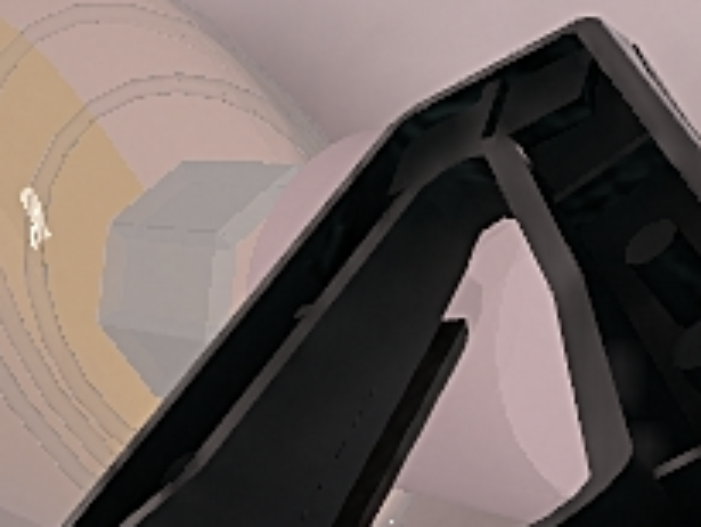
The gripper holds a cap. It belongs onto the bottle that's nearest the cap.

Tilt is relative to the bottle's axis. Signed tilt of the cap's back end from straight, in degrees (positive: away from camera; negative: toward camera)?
+10°
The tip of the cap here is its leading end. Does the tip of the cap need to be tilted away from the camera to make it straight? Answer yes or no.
yes
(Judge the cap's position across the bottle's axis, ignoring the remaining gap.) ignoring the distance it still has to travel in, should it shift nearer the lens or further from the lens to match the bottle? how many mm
nearer the lens, 2.5 mm
